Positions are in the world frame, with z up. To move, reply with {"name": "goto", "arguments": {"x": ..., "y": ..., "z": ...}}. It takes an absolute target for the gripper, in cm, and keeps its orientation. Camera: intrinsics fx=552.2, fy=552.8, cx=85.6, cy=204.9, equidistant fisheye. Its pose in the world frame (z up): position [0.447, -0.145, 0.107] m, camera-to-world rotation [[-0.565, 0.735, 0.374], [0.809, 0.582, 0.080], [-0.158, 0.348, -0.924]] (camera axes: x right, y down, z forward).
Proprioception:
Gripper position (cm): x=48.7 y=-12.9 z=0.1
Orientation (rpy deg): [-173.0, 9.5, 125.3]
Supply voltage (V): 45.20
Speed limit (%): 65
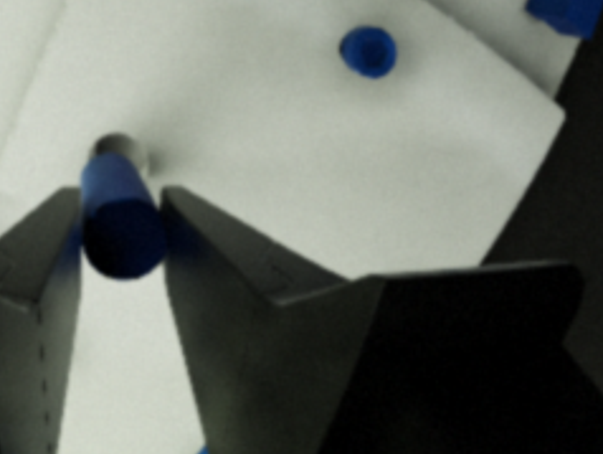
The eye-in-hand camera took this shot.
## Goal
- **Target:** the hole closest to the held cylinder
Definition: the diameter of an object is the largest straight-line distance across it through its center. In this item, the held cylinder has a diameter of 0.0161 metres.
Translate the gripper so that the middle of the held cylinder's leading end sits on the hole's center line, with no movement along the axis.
{"name": "goto", "arguments": {"x": 48.3, "y": -13.0, "z": 0.1}}
